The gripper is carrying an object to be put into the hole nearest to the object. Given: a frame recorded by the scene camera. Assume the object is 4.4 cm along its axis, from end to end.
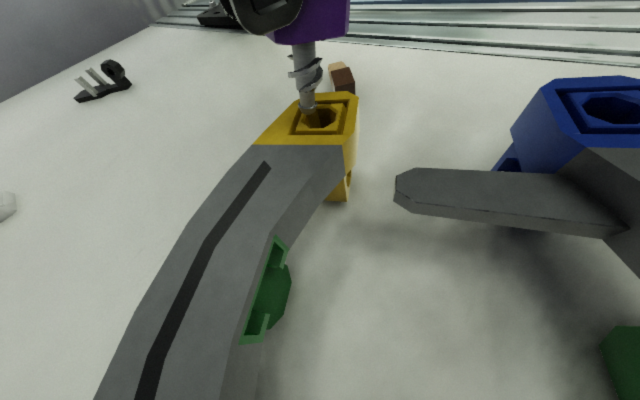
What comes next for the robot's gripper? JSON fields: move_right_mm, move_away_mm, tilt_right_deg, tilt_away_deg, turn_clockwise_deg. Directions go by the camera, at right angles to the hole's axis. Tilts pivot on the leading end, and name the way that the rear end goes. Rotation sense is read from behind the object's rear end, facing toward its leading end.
{"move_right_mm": 3.8, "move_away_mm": -1.2, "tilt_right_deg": -10, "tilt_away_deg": -5, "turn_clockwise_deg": 0}
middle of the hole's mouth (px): (319, 116)
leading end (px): (308, 111)
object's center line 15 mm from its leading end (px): (304, 65)
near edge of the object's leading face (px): (309, 115)
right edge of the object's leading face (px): (316, 110)
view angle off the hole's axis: 56 degrees
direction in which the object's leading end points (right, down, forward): [0.02, 0.63, 0.78]
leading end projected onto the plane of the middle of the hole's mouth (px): (309, 117)
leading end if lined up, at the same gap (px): (318, 110)
